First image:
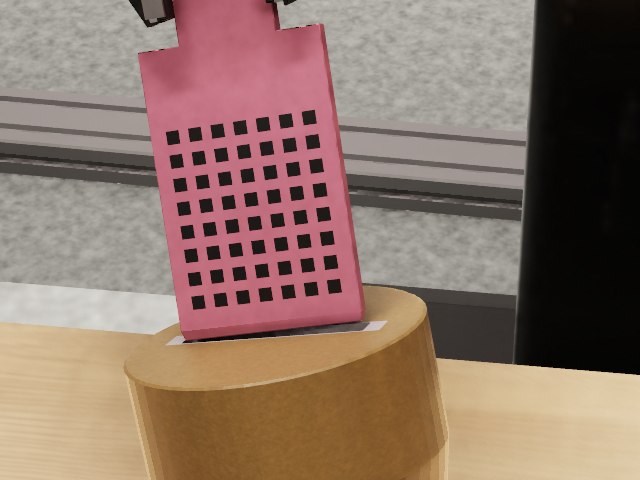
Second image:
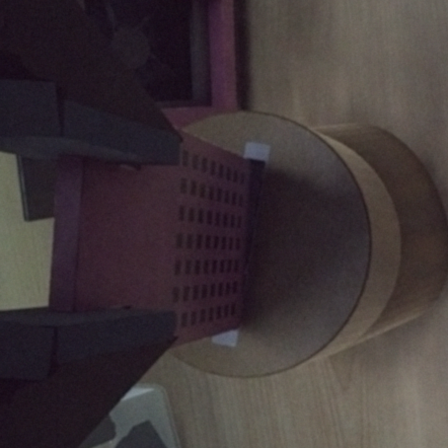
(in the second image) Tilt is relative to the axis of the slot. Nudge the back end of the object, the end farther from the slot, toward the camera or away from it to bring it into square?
Away from it

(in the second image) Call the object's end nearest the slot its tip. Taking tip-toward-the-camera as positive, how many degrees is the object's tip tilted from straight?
-10 degrees

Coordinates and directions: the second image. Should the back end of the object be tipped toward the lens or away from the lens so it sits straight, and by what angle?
Away from the lens, 10°

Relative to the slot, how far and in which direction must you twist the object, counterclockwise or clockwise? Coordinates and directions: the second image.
Twist it 6° clockwise.

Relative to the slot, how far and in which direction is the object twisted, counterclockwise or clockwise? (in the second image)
It's twisted 6° counterclockwise.

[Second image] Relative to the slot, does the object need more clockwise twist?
Yes.
